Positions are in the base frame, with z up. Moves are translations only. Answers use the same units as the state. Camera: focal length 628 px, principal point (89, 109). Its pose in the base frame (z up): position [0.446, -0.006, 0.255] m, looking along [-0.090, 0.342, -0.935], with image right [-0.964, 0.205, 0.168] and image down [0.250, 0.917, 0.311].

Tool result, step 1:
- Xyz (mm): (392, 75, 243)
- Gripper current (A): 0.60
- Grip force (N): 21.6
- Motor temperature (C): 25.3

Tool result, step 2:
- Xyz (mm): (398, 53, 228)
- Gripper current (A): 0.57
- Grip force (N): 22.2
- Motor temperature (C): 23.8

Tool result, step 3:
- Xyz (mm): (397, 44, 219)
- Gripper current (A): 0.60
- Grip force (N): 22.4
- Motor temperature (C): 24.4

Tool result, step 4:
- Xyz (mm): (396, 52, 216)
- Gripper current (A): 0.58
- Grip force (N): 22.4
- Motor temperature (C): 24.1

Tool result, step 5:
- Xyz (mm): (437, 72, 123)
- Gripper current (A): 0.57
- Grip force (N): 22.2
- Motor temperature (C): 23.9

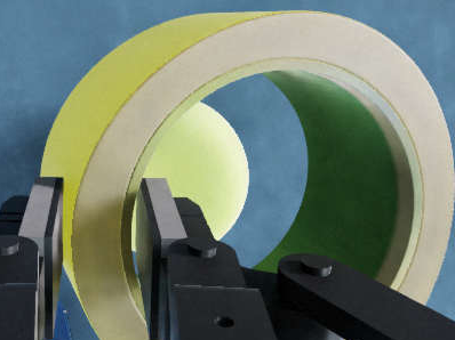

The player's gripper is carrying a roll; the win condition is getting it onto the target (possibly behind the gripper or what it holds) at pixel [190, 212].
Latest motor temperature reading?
23.9 C

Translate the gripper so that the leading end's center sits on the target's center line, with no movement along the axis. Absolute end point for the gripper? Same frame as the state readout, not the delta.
(439, 93, 123)

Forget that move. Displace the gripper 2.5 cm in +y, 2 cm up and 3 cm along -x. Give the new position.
(407, 97, 143)
